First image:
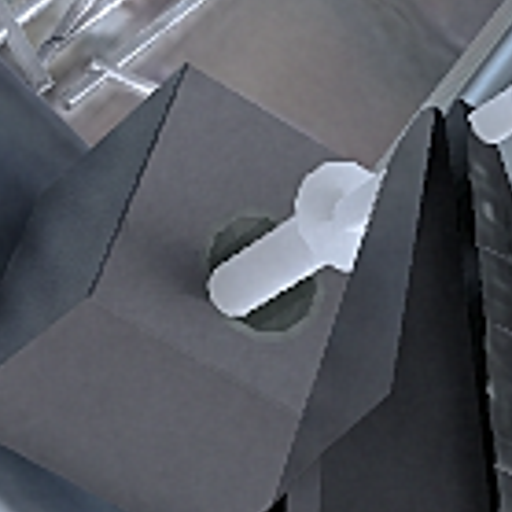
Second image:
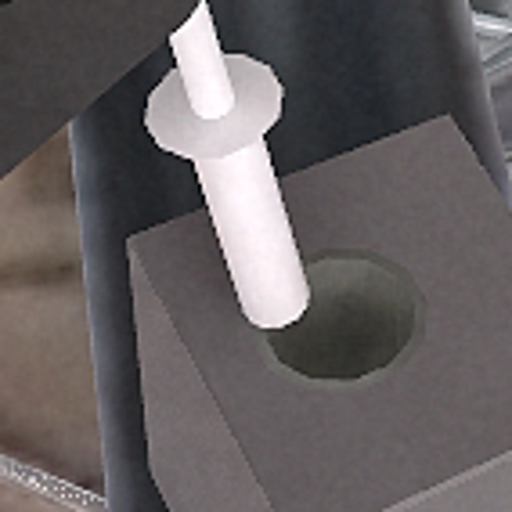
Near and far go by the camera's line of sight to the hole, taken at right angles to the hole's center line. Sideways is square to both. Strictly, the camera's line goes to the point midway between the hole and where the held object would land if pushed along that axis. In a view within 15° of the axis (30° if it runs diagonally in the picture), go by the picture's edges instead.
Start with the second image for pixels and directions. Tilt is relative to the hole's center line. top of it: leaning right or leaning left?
left

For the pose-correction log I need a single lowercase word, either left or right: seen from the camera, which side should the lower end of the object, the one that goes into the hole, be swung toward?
left

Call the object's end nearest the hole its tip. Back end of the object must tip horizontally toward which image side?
Right

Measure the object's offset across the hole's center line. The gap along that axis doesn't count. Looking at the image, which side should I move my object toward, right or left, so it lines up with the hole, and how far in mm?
Right, 4.6 mm
